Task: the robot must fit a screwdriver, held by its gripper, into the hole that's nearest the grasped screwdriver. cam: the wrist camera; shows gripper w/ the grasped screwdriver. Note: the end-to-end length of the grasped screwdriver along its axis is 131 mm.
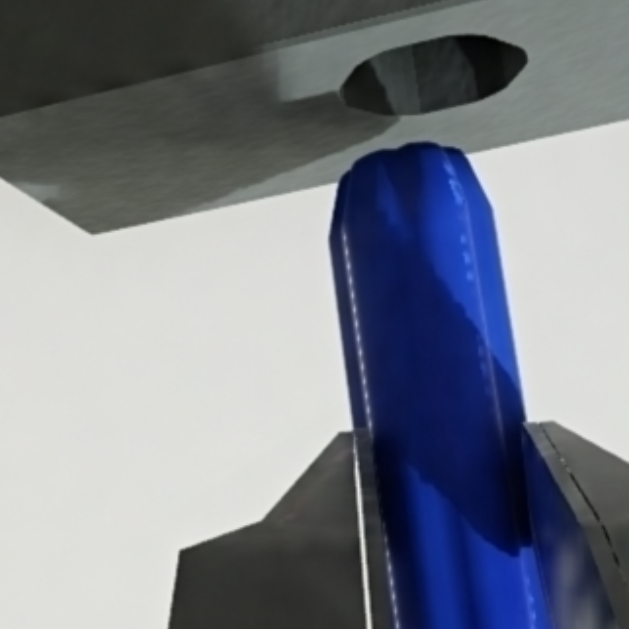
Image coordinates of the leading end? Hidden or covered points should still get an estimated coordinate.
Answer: [401, 157]

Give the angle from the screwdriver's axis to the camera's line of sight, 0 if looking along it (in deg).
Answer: 71 degrees

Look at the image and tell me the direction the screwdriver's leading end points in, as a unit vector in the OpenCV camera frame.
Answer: [-0.11, -0.97, 0.23]

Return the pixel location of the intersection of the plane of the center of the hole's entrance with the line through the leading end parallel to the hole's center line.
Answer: [392, 95]

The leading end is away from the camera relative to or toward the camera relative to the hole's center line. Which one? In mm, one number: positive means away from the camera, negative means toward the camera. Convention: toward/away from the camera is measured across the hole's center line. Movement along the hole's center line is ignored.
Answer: 3

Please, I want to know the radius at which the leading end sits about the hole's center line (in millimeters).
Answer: 4 mm
